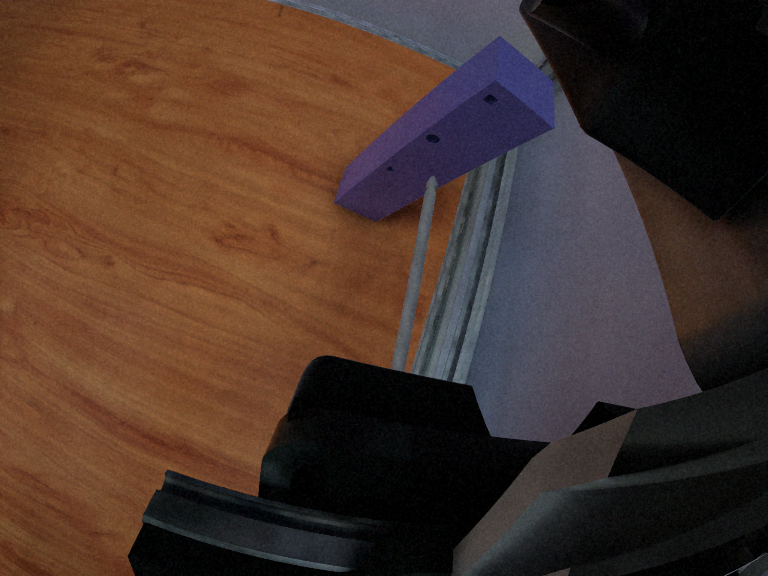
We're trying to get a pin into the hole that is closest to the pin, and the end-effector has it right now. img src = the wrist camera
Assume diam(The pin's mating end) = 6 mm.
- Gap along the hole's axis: 19.1 mm
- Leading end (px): [433, 176]
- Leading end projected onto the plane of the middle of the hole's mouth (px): [439, 149]
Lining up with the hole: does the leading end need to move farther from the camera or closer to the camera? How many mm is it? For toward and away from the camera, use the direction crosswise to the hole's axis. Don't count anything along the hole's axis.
Closer, 8.6 mm
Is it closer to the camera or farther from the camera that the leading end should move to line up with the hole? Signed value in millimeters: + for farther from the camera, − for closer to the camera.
-8.6
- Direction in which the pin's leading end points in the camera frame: [0.20, -0.89, 0.41]
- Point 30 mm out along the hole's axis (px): [422, 183]
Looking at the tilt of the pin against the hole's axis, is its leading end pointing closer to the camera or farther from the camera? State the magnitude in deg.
Farther, 9 degrees
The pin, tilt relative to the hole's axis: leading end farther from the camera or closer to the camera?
Farther
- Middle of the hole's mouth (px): [432, 138]
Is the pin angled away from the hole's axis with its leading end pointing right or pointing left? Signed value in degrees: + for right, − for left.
-2
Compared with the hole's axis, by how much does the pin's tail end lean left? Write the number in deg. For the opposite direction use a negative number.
-2
